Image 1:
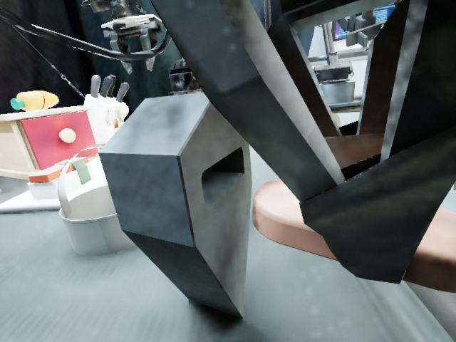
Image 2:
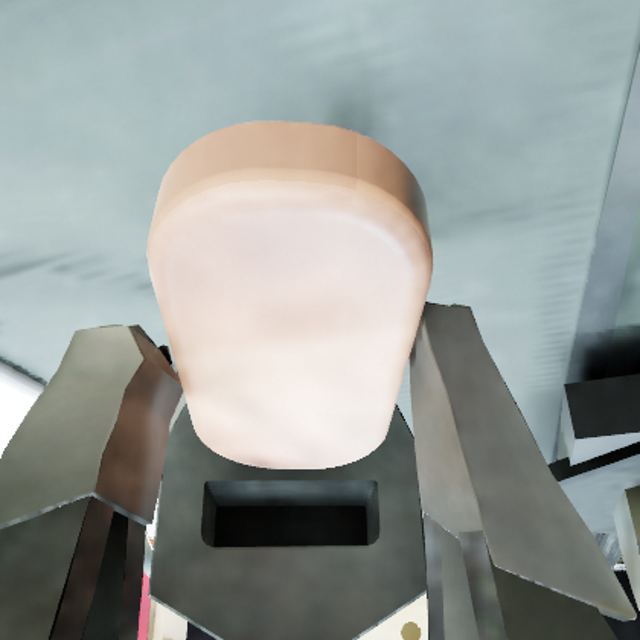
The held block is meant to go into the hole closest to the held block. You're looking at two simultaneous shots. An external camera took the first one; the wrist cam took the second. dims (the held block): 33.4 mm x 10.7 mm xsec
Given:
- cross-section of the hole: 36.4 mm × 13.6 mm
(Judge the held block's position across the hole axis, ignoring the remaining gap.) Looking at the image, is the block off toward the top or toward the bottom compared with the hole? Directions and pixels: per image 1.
It's off toward the bottom of the image.
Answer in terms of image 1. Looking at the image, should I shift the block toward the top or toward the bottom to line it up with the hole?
Shift it toward the top of the image.
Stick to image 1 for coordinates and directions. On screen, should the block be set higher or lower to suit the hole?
higher
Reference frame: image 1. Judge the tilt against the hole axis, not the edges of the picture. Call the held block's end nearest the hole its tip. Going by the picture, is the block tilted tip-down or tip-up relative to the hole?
tip-up
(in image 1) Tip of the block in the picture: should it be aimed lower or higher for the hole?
lower
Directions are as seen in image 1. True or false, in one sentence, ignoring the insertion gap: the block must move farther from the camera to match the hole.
False, it must not move farther from the camera.
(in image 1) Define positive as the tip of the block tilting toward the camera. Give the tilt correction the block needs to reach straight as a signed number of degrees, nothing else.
-3
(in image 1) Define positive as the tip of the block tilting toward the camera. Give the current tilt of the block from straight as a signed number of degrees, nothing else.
3
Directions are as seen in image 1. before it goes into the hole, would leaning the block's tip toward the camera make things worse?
yes
